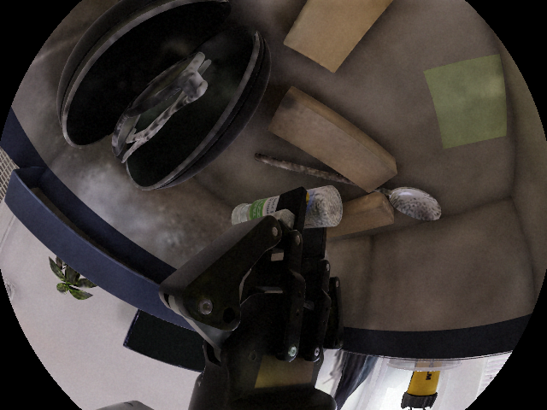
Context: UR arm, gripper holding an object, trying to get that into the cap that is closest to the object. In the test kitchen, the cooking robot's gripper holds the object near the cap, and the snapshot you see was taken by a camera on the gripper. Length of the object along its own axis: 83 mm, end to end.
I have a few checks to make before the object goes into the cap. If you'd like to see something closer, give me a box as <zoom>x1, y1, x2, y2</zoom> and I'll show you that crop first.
<zoom>220, 150, 340, 270</zoom>
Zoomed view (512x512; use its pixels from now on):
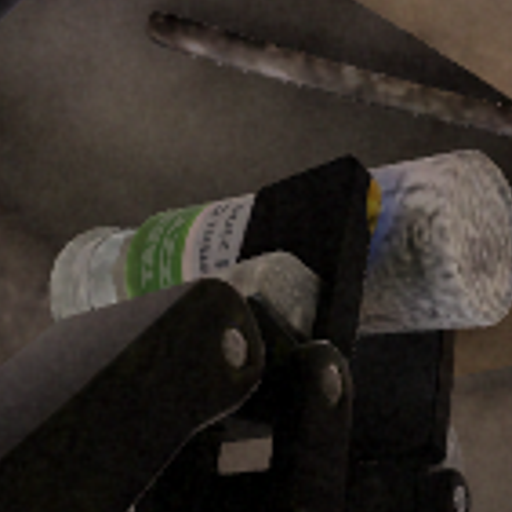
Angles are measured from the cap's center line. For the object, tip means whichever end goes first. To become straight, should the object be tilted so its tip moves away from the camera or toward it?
It should be tilted so its tip moves away from the camera.
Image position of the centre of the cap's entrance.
[137, 288]
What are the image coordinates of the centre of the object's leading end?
[152, 280]
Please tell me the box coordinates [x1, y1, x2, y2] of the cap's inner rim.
[87, 231, 184, 346]
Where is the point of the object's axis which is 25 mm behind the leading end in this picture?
[231, 270]
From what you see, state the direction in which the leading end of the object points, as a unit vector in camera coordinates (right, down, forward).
[-0.71, 0.12, 0.69]
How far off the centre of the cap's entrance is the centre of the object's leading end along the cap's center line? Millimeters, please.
6.2 mm
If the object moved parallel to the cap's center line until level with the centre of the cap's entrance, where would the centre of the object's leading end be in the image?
[137, 286]
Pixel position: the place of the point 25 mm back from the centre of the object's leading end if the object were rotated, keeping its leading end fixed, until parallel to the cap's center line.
[222, 250]
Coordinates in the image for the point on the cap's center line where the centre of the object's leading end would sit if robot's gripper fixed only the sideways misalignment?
[153, 282]
